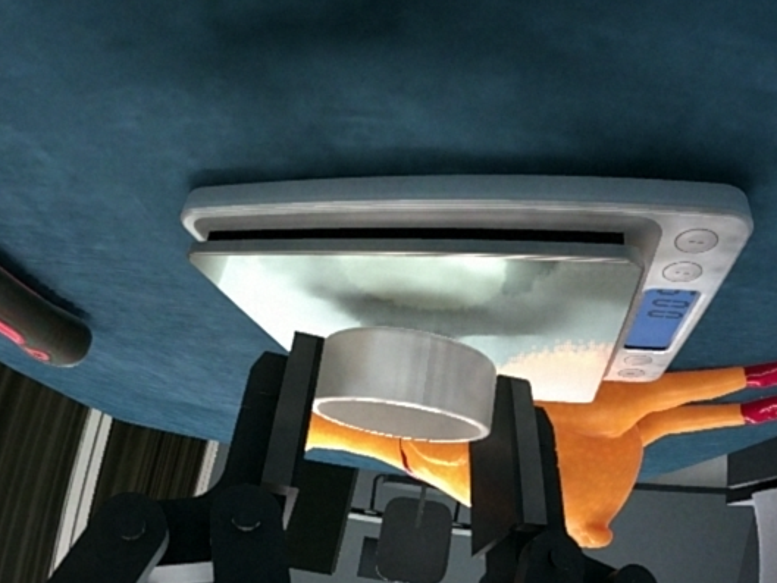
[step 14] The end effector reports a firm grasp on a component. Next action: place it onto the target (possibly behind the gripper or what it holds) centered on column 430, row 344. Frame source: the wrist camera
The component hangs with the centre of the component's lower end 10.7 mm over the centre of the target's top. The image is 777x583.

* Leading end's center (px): (408, 356)
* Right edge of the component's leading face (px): (496, 369)
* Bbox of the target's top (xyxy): [177, 253, 650, 403]
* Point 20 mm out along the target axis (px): (420, 417)
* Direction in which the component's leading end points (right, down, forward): [0.18, -0.92, 0.35]
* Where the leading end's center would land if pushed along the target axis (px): (415, 314)
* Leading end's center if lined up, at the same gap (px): (425, 383)
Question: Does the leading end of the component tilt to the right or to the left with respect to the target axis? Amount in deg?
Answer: 0°
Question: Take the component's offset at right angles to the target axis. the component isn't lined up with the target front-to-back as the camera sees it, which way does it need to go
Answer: back, away from the camera
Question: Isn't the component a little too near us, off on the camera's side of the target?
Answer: Yes
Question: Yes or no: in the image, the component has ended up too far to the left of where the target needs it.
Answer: Yes
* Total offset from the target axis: 21 mm
